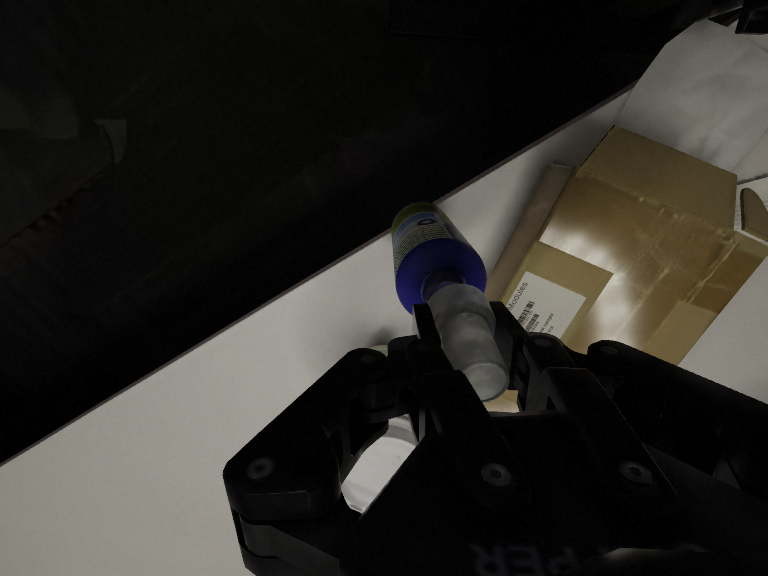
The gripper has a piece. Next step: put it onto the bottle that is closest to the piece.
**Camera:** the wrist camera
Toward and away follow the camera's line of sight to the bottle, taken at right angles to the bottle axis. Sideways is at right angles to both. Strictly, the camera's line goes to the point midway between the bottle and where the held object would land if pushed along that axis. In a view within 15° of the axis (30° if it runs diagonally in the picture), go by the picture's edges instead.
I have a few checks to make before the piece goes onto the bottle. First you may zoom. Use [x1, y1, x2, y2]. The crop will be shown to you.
[360, 250, 540, 430]
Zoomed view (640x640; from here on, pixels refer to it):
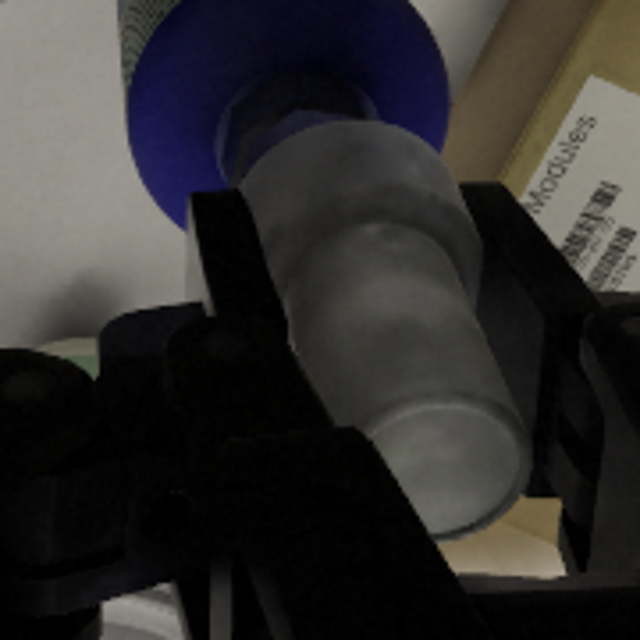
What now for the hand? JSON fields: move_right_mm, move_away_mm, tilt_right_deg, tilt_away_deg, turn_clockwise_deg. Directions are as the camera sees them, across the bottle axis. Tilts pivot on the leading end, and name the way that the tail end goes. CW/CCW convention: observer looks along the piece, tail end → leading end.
{"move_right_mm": -1.5, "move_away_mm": 2.7, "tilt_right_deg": 2, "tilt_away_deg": -6, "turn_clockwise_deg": 0}
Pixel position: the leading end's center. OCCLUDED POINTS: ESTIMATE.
(343, 220)
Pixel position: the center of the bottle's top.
(312, 175)
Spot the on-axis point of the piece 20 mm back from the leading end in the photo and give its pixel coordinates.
(377, 315)
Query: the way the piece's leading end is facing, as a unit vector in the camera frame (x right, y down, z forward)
[-0.02, -0.48, 0.88]
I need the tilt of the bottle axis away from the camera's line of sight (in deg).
26
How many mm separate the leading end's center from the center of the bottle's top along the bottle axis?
21.0 mm
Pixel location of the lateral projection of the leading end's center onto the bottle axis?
(339, 242)
